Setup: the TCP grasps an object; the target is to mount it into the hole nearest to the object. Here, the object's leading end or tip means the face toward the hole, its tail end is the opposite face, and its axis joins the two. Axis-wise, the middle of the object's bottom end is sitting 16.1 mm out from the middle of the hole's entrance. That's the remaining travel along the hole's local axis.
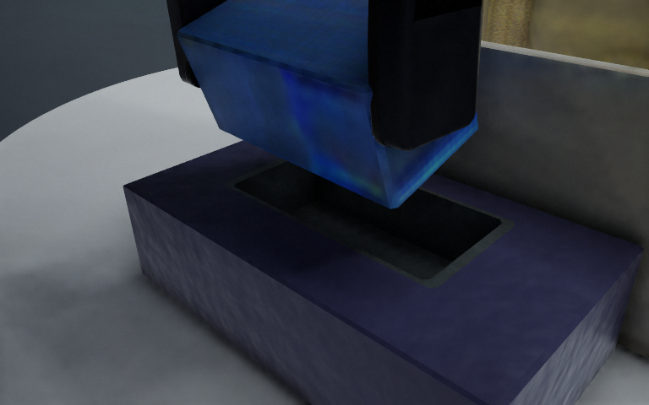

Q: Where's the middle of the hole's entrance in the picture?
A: (358, 202)
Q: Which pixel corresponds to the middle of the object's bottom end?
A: (336, 129)
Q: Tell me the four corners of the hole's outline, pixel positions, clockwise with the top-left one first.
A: (231, 185), (314, 149), (505, 221), (426, 282)
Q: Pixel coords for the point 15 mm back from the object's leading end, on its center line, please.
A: (320, 74)
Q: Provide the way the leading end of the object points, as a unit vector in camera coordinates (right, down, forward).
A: [0.25, 0.71, 0.65]
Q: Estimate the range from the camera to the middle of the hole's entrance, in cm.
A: 13.6 cm
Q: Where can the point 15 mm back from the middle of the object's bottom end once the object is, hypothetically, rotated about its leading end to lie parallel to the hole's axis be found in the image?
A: (335, 66)
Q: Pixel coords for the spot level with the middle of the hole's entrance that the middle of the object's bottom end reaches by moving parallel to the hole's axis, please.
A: (338, 190)
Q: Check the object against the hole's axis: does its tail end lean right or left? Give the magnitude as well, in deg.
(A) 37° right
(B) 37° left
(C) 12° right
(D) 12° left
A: D
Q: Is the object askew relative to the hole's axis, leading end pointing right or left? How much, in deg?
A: 12° right
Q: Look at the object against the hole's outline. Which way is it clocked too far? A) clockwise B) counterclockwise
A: A
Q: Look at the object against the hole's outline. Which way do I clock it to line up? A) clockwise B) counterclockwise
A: B
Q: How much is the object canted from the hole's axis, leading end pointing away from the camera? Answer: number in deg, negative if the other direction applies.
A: 14
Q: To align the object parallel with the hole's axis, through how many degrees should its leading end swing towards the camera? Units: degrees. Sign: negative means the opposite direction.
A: 14
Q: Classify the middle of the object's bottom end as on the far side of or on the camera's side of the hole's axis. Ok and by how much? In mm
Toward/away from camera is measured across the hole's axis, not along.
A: 6 mm to the far side
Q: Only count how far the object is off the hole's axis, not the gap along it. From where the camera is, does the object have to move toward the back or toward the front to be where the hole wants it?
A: front
